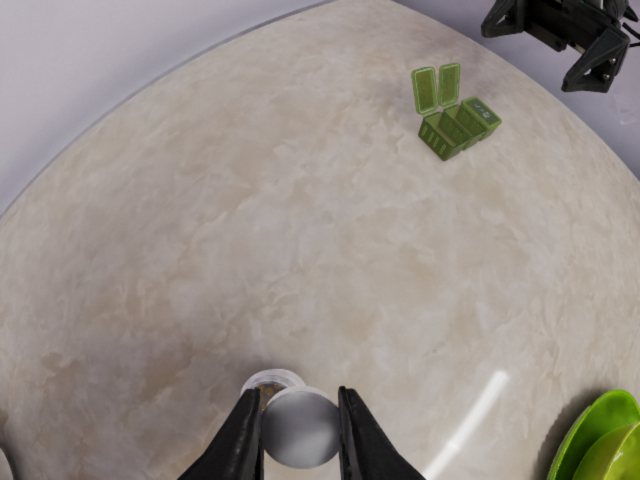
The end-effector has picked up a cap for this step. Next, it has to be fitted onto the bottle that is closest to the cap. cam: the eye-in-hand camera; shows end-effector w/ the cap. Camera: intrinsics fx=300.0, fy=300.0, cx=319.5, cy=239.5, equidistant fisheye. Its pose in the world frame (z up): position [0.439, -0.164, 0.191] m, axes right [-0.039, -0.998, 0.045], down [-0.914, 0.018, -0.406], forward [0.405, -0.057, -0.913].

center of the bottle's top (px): (269, 407)
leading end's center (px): (301, 422)
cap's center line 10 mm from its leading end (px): (301, 429)
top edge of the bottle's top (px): (269, 380)
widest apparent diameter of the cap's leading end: 79 px
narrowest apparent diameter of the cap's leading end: 71 px
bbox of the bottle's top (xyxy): [241, 380, 297, 433]
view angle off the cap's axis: 15 deg
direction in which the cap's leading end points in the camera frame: [-0.06, 0.34, 0.94]
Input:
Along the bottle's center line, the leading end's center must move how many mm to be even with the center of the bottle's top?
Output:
Unclear from nearly end-on: about 9 to 24 mm. A look from the side would help.
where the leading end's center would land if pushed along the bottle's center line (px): (302, 413)
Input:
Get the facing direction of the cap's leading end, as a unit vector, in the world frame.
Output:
[0.07, 0.01, -1.00]
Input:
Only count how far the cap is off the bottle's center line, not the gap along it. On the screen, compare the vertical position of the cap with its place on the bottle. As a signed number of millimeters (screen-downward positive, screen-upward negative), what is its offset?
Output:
+2 mm
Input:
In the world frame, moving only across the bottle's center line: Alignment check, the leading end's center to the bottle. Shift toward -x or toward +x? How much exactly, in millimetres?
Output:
+x, 3 mm
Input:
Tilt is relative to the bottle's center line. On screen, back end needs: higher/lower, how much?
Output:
Higher, 4°
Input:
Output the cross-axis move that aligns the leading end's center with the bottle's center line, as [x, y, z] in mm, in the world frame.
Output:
[2.9, 14.2, 0.0]
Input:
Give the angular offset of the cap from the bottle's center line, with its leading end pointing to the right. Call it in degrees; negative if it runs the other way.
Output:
-1
